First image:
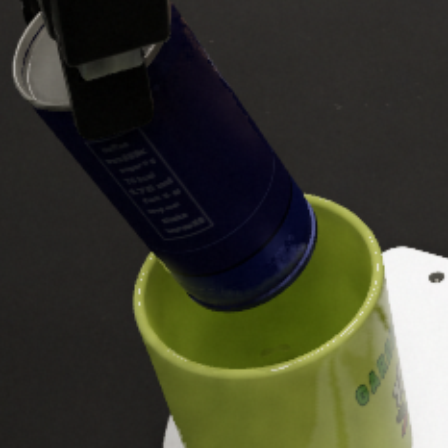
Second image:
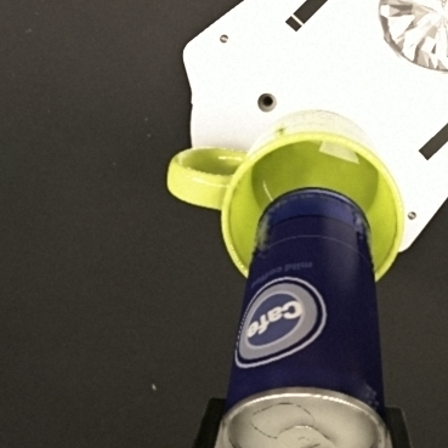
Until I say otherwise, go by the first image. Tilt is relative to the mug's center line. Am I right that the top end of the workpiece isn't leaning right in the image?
Yes

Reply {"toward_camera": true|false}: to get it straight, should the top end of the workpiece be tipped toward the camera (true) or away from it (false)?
{"toward_camera": false}
